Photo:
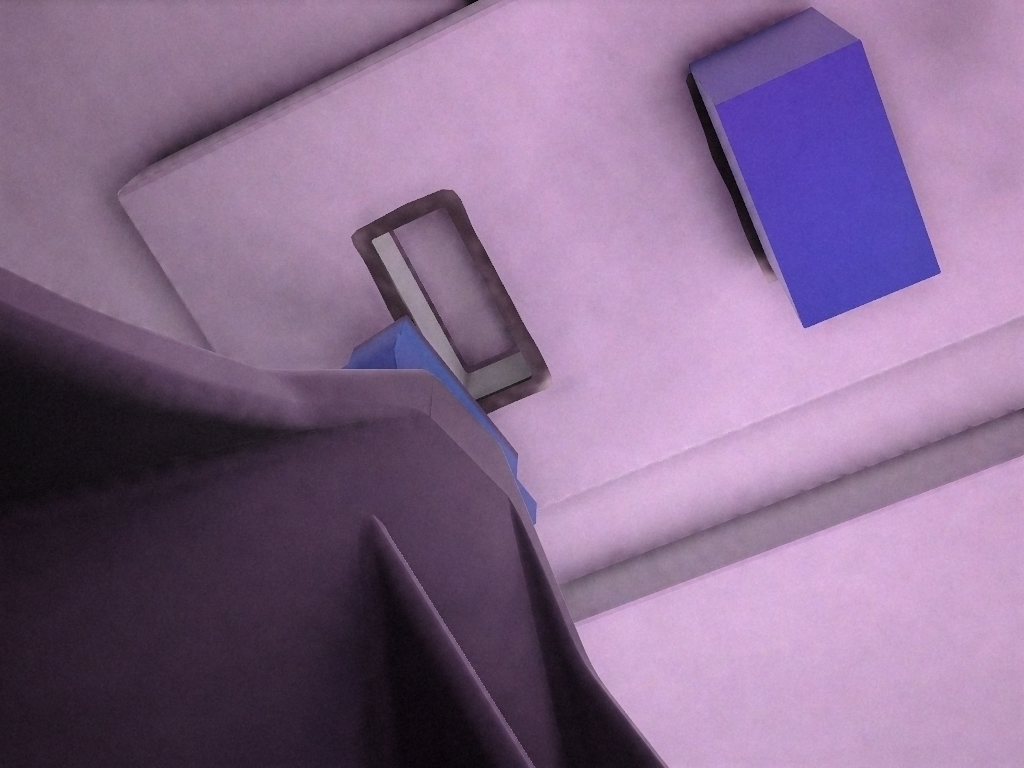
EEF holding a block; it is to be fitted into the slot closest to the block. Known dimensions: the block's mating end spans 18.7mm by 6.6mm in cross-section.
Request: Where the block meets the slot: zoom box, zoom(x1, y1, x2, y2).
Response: zoom(150, 60, 660, 570)
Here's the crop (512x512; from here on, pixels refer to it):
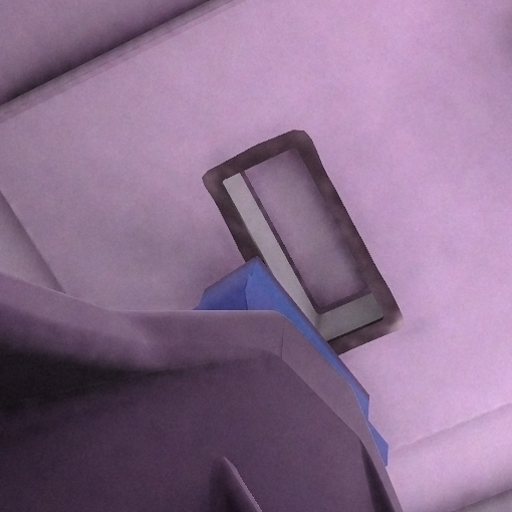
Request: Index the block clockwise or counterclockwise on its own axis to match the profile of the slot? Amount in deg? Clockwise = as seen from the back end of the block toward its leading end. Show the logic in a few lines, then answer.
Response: Across its leading end, its midline runs from [230, 272] to [344, 411]
Matched to the slot, that would run from [244, 264] to [330, 417]
So it's rolled about 10° counterclockwise
=> Clockwise, 10°
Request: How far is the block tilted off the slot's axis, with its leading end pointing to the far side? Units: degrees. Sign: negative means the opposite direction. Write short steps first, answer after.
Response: If it were straight, the block would be seen about 27° from end-on
It's seen about 28° from end-on
Its back end leans 28 - 27 = 1° to the far side, so its leading end points to the near side
=> -1
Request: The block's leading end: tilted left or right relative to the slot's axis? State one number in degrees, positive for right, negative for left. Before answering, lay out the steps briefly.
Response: Leading end at [288, 343]
10 mm back along its center line: [277, 393]
If it were straight, that would be at [279, 392]
The difference has a component of 1.5 px left
At about 11.02 px/mm, that's 1.5 / 11.02 = 0.1 mm
Its back end leans asin(0.1 / 10) = 1° that way, so its leading end points right
=> 1
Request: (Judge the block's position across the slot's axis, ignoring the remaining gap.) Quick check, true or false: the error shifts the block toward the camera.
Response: False
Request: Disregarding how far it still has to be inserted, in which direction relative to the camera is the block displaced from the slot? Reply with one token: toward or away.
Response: away
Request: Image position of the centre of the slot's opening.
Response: [304, 252]
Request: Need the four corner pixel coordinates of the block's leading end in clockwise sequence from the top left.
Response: [204, 289], [257, 254], [370, 395], [318, 426]
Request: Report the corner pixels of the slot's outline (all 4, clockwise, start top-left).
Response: [218, 181], [296, 145], [386, 319], [312, 350]
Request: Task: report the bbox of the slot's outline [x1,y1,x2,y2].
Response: [218, 145, 386, 350]
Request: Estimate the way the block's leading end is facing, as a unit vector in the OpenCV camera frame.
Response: [0.04, -0.44, 0.90]
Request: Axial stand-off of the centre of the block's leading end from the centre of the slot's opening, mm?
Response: 6.7 mm
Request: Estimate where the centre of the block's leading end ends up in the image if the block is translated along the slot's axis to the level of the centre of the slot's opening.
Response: [294, 314]
